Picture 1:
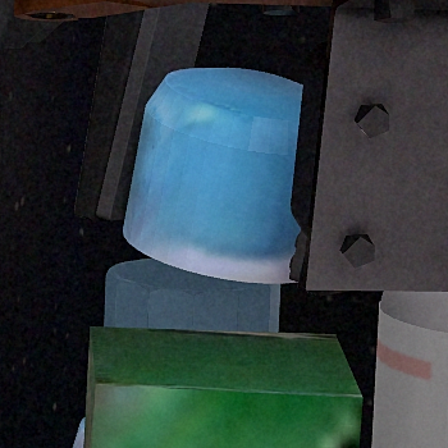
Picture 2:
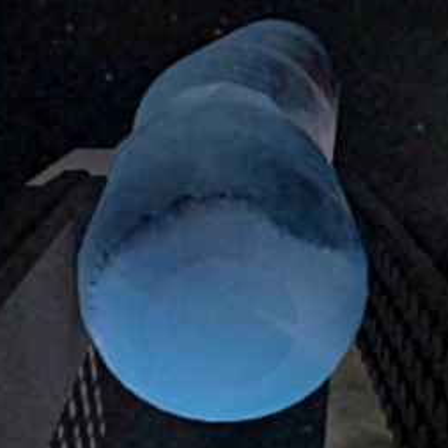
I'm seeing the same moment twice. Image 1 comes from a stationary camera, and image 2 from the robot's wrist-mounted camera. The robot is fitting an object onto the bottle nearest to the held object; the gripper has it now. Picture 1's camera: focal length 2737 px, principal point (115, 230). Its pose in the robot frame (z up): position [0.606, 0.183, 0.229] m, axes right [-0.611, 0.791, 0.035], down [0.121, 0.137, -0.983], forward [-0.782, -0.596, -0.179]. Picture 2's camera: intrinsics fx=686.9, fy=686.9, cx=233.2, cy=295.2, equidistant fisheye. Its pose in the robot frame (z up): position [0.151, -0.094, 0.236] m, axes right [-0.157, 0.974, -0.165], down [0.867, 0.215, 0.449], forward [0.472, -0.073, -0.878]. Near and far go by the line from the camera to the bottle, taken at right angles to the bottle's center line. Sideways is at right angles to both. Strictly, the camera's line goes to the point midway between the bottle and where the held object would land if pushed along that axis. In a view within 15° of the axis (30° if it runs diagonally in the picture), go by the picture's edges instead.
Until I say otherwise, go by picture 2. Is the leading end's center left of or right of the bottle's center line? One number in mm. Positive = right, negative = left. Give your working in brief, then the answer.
Leading end at (223, 219), bottle at (193, 204)
Gap along the axis ≈ 5.8 mm
Pushed straight on, it lands at (229, 207)
Its miss has a component of 33.1 px right
Scale that way ≈ 5.91 px/mm
Offset = 33.1 / 5.91 = 5.6 mm
Answer: 5.6
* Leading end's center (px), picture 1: (224, 247)
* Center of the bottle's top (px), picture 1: (193, 273)
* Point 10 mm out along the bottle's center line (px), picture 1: (195, 221)
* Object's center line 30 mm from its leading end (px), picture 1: (252, 94)
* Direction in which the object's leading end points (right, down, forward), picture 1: [-0.16, 0.94, 0.29]
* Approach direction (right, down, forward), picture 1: [-0.03, 0.98, 0.18]
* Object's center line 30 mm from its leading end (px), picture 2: (221, 316)
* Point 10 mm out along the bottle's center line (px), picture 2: (179, 225)
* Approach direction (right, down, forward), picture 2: [0.16, -0.45, 0.88]
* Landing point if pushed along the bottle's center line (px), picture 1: (223, 277)

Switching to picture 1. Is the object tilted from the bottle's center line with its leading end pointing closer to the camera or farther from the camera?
Farther

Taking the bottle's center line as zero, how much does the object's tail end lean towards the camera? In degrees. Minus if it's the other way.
7

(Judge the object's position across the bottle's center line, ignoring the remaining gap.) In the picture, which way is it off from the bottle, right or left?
right

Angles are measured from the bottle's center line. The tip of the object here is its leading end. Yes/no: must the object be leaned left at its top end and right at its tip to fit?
yes

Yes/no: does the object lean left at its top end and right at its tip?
no
